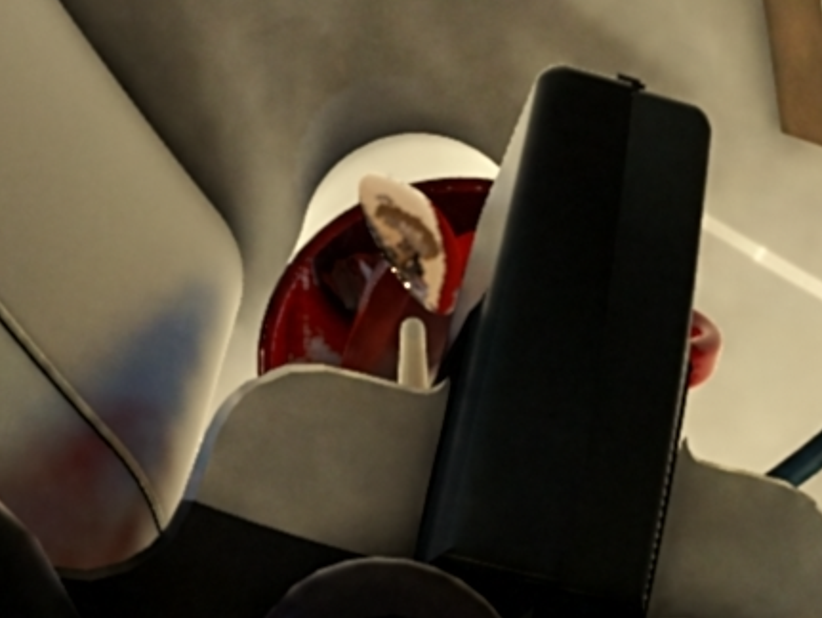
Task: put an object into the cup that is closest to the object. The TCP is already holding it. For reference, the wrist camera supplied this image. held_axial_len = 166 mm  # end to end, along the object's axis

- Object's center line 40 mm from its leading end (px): (413, 375)
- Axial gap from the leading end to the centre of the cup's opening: 0.70 cm
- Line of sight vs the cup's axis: 24°
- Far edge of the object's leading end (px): (415, 338)
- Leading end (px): (412, 327)
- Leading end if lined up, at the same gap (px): (464, 381)
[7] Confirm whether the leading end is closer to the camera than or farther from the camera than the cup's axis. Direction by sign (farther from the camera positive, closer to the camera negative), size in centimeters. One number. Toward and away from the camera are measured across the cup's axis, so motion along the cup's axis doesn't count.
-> -1.57
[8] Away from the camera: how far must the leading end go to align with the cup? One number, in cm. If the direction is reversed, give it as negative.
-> 1.57
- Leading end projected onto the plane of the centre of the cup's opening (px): (410, 316)
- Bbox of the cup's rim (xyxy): [269, 190, 639, 523]
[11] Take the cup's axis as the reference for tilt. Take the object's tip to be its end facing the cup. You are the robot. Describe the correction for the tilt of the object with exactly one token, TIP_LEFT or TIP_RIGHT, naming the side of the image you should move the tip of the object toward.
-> TIP_LEFT
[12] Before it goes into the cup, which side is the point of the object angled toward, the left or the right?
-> It's angled toward the right.
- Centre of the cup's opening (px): (460, 369)
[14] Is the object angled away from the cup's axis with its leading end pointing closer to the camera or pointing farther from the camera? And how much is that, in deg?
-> Farther, 9°
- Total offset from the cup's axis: 1.73 cm
